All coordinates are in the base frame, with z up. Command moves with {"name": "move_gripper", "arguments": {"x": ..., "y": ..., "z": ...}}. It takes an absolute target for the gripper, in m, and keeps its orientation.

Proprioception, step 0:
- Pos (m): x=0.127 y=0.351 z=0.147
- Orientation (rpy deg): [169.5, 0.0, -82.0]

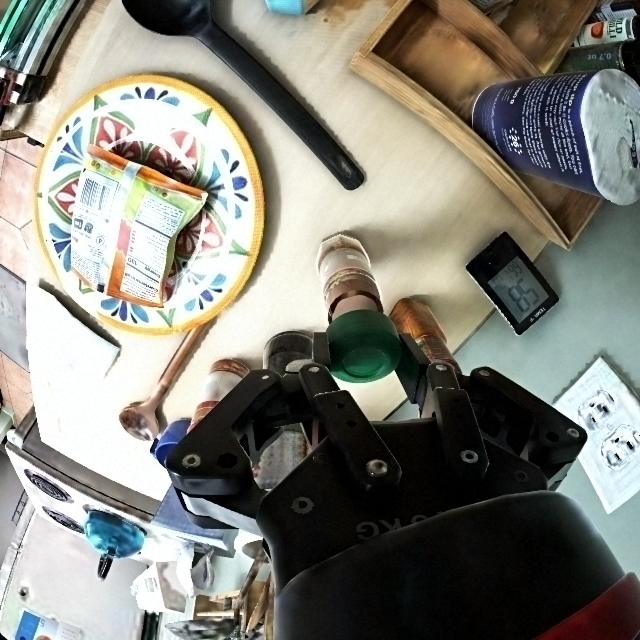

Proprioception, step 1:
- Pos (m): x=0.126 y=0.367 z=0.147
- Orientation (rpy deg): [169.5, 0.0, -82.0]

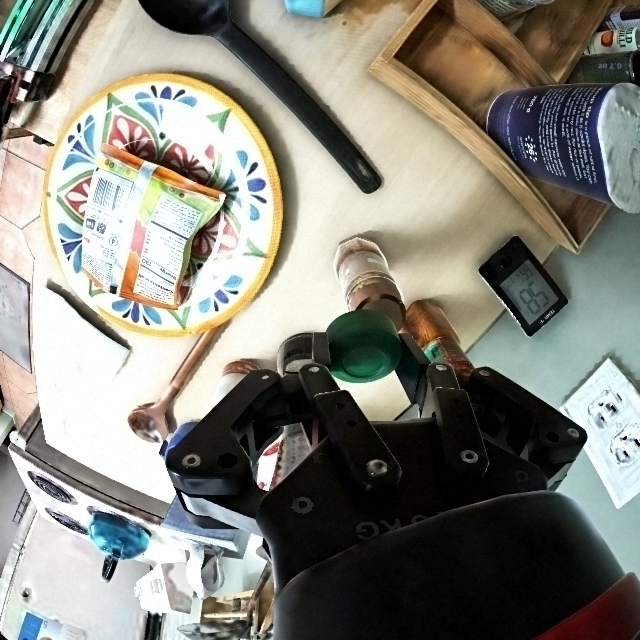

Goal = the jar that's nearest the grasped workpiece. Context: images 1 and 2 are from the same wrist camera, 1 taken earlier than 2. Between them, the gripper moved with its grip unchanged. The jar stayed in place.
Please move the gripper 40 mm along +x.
{"name": "move_gripper", "arguments": {"x": 0.166, "y": 0.367, "z": 0.147}}

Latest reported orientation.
[169.5, 0.0, -82.0]
